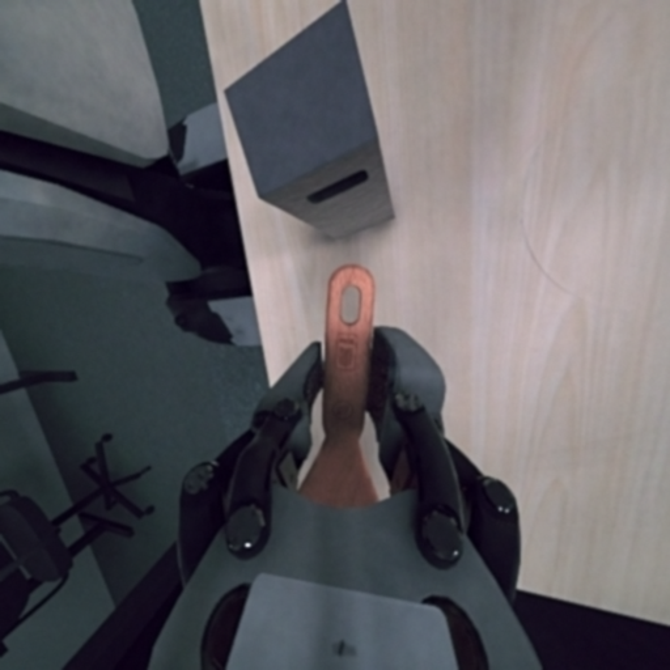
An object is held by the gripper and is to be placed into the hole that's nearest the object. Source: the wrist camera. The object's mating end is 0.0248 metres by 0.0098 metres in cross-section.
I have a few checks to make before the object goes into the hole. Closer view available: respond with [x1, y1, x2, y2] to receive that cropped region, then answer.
[190, 140, 510, 460]
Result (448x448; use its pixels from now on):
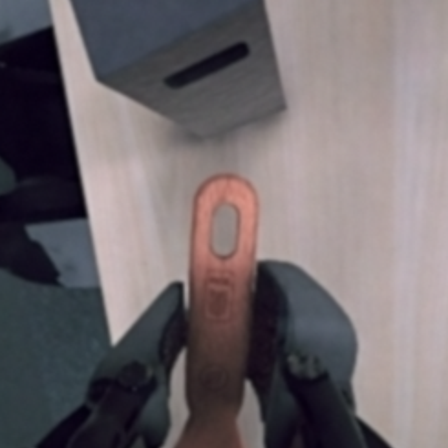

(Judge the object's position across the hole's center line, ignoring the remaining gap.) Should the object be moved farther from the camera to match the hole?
No

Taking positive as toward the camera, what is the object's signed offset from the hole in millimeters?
-15.0 mm

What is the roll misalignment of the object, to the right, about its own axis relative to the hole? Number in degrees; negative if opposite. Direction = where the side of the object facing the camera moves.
14
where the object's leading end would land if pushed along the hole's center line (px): (204, 87)
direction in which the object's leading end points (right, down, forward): [0.06, -0.98, -0.17]

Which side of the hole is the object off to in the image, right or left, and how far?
Left, 2.4 mm

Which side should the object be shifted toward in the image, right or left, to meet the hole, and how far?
Right, 2.4 mm
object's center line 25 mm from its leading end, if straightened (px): (245, 239)
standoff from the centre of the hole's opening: 31.1 mm
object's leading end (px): (228, 174)
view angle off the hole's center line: 68°
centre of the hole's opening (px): (206, 67)

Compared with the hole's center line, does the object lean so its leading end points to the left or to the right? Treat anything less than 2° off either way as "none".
right

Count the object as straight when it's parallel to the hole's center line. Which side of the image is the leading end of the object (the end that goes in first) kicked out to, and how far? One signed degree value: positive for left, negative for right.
-20°
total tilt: 20°
